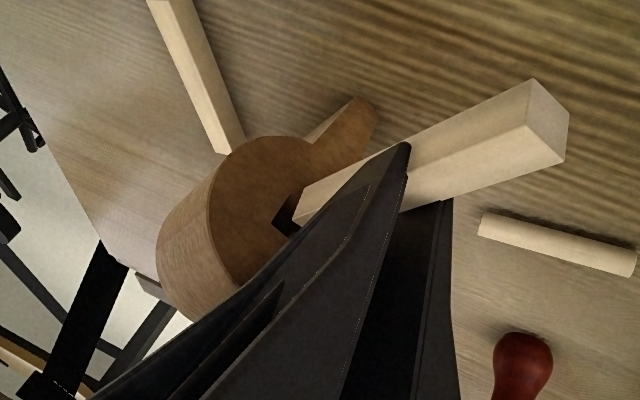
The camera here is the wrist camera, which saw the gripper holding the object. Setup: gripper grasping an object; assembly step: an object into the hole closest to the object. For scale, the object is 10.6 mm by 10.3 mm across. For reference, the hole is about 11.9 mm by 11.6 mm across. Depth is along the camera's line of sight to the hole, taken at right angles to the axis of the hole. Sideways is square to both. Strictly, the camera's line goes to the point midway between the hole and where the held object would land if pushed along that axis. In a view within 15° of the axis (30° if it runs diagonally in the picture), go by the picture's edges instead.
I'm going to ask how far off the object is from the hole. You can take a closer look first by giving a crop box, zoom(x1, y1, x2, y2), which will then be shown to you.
zoom(230, 160, 340, 270)
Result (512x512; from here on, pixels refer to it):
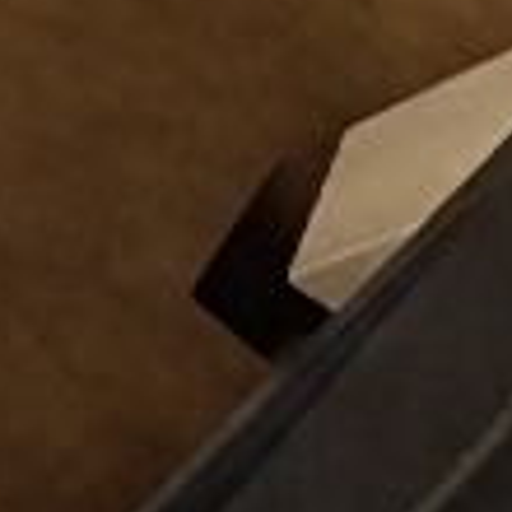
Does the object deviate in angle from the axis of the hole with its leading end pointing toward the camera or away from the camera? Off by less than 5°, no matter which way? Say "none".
none
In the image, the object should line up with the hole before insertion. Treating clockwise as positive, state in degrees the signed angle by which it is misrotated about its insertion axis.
-11°
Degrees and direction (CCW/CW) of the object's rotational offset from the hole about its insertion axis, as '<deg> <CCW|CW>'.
11 CCW
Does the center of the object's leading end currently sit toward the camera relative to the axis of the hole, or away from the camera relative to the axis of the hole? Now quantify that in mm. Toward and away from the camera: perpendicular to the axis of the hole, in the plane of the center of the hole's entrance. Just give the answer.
away, 1 mm
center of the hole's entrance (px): [310, 282]
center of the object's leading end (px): [385, 248]
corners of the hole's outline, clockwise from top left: [284, 148], [426, 270], [337, 419], [187, 295]
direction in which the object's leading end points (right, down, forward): [-0.56, 0.24, 0.79]
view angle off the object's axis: 36°
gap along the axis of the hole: 8 mm
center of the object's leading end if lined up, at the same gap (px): [375, 246]
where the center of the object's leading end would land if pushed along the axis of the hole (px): [320, 283]
